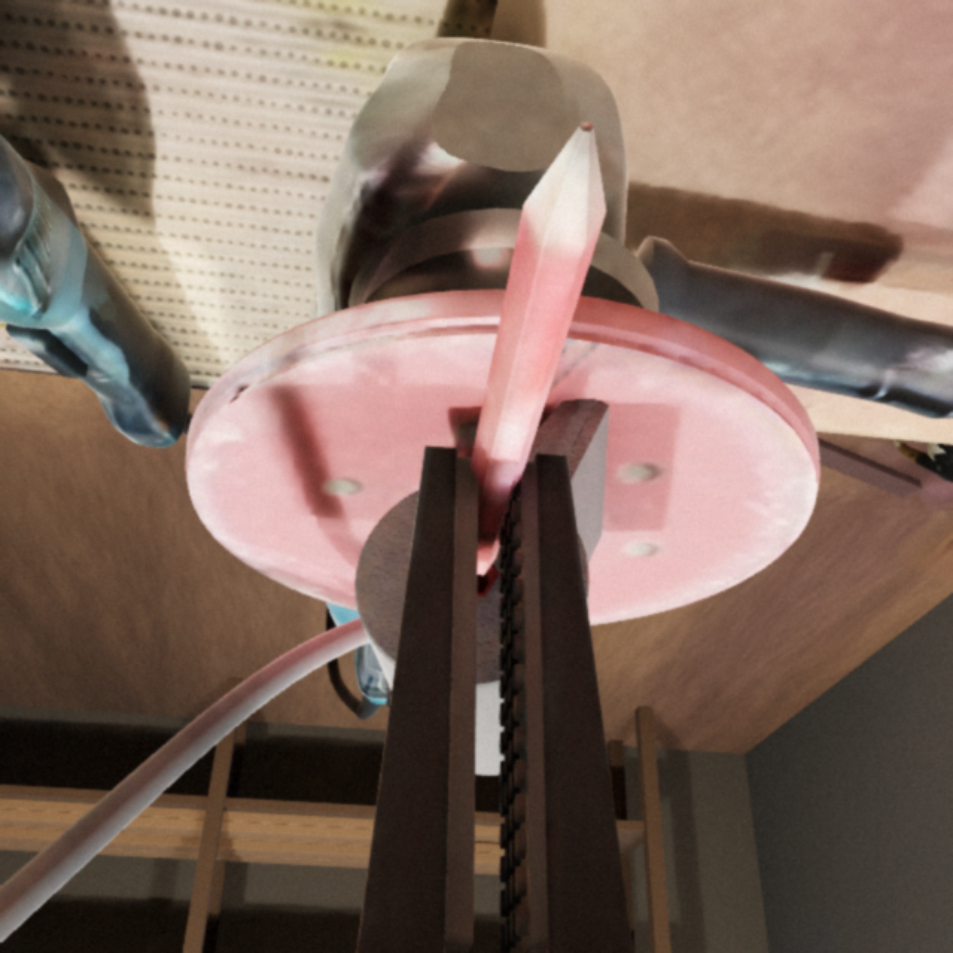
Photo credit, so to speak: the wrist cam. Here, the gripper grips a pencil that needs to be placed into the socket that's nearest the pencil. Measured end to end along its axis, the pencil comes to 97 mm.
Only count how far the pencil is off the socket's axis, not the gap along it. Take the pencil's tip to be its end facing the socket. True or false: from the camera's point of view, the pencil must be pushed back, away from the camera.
False

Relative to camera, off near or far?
Far

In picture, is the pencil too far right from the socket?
Yes

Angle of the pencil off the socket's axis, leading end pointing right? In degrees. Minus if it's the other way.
-9

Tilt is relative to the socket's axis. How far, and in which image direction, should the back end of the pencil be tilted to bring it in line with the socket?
9° to the left

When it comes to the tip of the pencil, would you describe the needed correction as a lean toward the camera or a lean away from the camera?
Toward

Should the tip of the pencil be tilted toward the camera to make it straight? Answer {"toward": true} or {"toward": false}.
{"toward": true}

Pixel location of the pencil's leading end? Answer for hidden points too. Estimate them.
(473, 556)

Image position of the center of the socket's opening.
(470, 574)

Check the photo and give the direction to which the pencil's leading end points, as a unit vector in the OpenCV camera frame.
[-0.10, 0.43, 0.90]

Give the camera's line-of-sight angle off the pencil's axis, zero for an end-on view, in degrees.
22 degrees

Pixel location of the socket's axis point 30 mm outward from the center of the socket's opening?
(453, 481)

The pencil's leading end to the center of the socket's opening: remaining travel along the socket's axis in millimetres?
3 mm

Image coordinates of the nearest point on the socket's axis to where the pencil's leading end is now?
(469, 566)

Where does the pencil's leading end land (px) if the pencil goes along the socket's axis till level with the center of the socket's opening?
(475, 563)

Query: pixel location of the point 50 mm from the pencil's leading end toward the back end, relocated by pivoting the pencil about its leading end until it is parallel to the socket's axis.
(441, 374)
